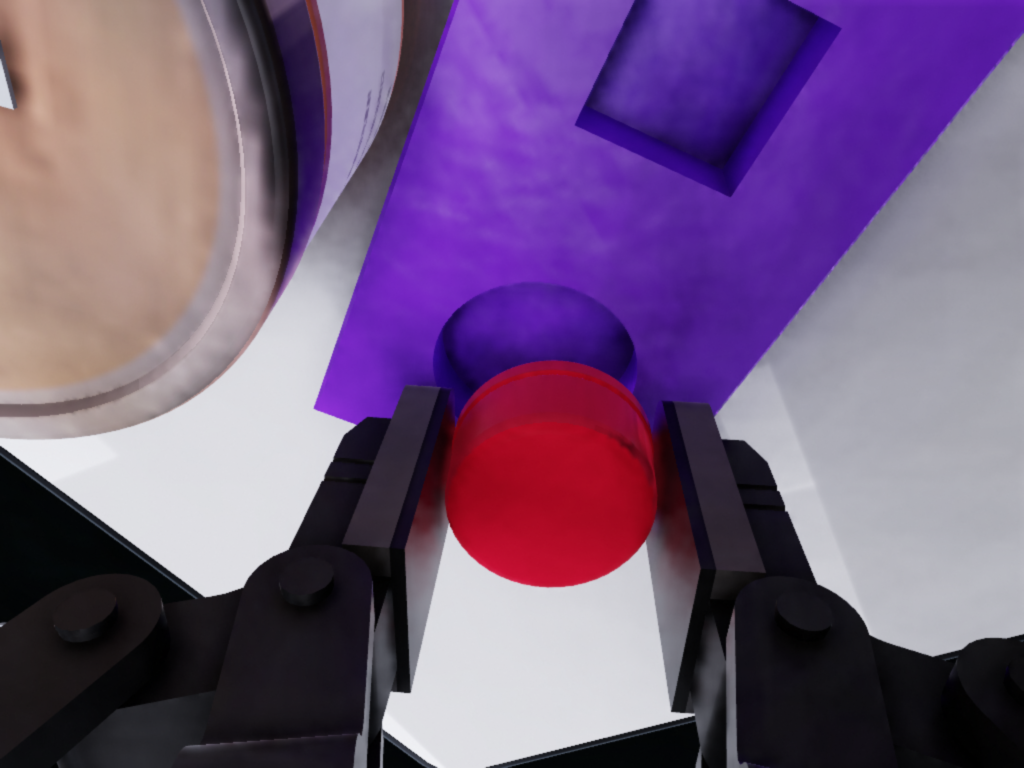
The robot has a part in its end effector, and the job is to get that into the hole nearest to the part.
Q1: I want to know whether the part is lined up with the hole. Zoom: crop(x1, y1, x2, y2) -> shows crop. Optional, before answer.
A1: crop(350, 180, 790, 620)
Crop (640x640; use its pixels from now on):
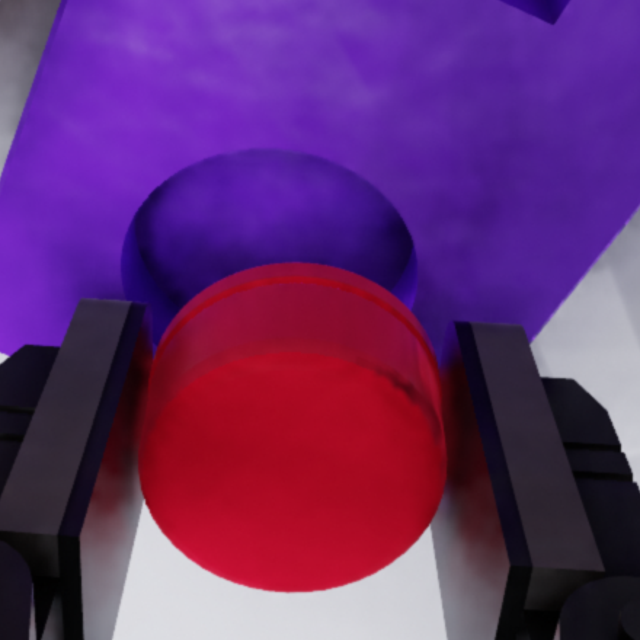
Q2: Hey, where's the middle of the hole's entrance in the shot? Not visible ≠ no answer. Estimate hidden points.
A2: (267, 279)
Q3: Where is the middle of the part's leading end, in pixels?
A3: (293, 391)
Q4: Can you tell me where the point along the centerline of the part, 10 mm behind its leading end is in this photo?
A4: (291, 450)
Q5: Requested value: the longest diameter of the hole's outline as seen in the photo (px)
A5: 297
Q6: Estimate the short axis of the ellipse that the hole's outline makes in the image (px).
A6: 241
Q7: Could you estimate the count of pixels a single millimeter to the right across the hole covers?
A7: 9.1
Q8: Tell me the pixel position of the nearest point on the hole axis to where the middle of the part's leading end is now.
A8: (259, 350)
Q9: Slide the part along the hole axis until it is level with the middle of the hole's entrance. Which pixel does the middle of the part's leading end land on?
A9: (299, 319)
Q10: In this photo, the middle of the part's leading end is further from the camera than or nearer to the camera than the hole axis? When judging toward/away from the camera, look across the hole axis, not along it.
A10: Further
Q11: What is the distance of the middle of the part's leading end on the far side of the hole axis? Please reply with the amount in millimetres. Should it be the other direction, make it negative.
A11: 5.2
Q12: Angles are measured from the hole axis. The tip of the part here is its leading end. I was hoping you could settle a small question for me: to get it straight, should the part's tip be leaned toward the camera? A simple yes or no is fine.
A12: Yes
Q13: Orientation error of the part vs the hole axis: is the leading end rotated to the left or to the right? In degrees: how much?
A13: 0.8° left
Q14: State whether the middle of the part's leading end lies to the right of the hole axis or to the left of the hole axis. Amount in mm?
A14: 3.9 mm right
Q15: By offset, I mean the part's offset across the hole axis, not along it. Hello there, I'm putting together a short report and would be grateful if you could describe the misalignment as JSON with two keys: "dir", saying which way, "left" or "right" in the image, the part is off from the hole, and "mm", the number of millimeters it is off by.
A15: {"dir": "right", "mm": 3.9}
